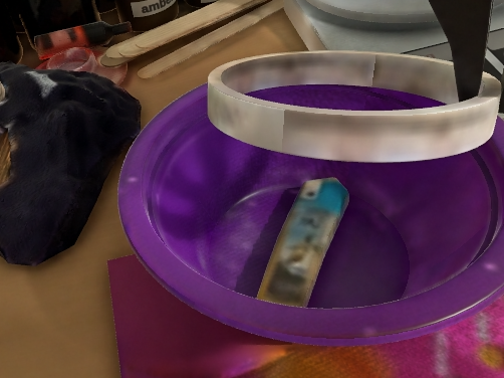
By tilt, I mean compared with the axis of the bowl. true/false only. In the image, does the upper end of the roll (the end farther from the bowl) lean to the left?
false
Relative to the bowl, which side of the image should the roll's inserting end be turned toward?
Right
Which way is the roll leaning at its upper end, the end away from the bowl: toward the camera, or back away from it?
Back away from it
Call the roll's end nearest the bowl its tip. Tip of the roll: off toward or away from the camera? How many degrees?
Toward, 21°
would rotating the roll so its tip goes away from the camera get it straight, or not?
yes
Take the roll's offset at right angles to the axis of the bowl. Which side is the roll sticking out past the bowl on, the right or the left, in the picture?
right
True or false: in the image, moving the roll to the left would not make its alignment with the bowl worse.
True
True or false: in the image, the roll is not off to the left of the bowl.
True
